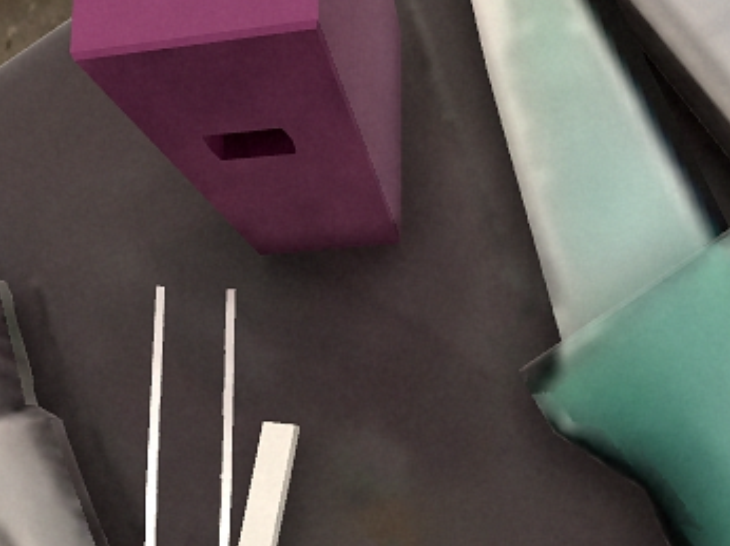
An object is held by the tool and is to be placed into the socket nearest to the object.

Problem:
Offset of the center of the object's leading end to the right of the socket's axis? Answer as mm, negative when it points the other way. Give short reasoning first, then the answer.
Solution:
Leading end at (195, 289), socket at (250, 145)
Gap along the axis ≈ 17.6 mm
Pushed straight in, it lands at (200, 143)
Its miss has a component of 49.7 px left
Scale that way ≈ 8.54 px/mm
Offset = 49.7 / 8.54 = 5.8 mm
Final answer: -5.8

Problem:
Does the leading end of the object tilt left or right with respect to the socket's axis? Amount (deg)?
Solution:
1° left

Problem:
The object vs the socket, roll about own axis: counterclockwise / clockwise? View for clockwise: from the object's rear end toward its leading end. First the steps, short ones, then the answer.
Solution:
Across its leading end, its midline runs from (156, 288) to (234, 291)
Matched to the socket, that would run from (159, 294) to (233, 285)
So it's rolled about 20° clockwise
Final answer: Clockwise

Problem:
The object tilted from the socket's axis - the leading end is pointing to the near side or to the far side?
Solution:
Far side

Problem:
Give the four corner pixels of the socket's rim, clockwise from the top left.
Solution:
(199, 136), (285, 127), (299, 153), (219, 160)

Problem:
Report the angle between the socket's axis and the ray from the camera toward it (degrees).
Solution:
67

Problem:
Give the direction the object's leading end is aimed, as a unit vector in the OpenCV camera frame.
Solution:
[0.01, -0.92, 0.38]

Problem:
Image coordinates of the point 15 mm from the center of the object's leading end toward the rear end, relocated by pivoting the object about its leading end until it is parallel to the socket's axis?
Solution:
(191, 420)
